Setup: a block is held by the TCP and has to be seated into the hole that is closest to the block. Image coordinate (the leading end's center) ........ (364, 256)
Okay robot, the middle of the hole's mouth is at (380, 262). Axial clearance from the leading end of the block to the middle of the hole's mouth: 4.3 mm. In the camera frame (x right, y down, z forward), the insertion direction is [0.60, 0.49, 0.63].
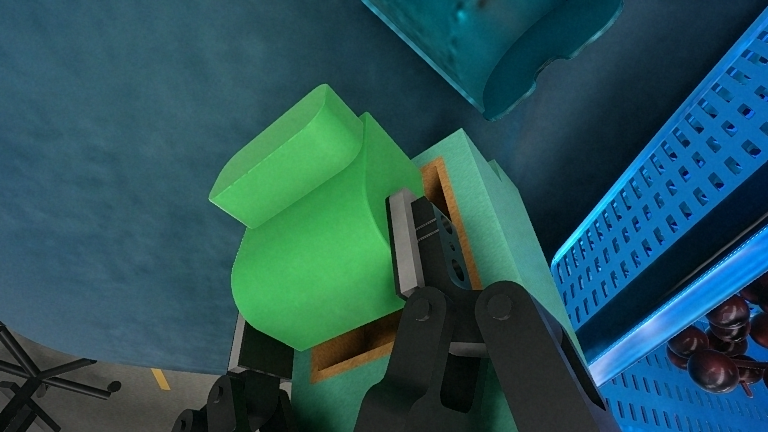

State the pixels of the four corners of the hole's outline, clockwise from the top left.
(321, 234), (435, 165), (476, 307), (317, 371)
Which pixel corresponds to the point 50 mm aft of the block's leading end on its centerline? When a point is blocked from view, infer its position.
(269, 180)
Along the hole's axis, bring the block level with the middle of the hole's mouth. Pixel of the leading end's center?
(371, 260)
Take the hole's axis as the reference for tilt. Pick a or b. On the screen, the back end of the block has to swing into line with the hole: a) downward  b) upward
a
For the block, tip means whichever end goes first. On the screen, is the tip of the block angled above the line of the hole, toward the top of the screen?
No
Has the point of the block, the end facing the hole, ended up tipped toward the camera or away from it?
Toward the camera
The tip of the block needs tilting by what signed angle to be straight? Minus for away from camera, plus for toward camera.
-5°
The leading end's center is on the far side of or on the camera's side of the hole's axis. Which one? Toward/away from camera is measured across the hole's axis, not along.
Far side
